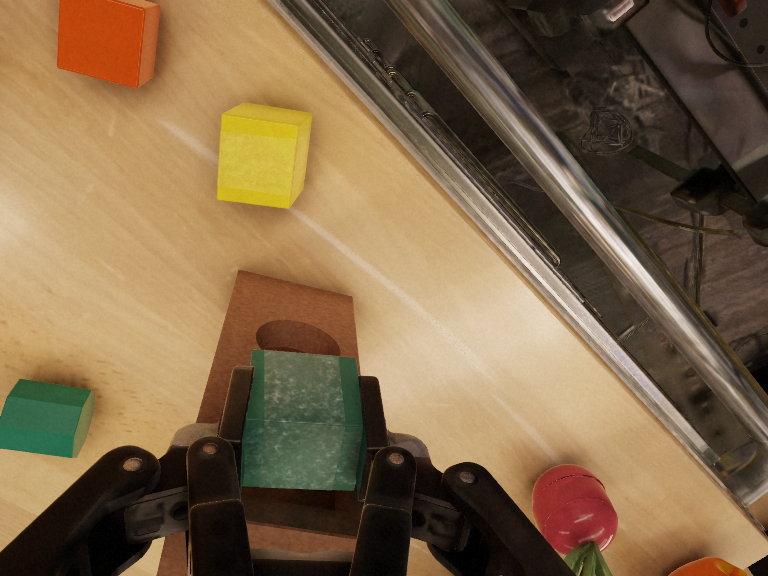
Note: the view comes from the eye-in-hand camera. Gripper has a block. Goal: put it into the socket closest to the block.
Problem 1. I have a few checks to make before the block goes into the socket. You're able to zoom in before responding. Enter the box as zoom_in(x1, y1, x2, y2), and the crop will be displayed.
zoom_in(190, 316, 450, 576)
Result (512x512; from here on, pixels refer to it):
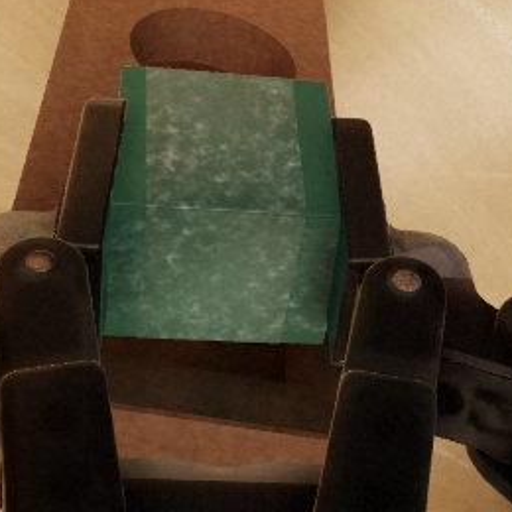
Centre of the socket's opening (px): [201, 277]
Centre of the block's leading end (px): [209, 260]
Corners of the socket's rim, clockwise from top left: [103, 181], [304, 219], [314, 387], [73, 349]
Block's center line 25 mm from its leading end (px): [227, 141]
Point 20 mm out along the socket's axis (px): [230, 190]
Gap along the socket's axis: 0.60 cm
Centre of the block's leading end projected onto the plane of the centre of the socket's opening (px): [201, 286]

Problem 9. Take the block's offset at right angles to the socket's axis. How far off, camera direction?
2.1 mm too close to the camera.

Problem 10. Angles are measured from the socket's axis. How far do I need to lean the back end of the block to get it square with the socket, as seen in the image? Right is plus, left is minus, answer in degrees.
8°

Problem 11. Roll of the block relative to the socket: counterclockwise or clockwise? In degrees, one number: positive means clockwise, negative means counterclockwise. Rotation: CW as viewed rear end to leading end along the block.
-2
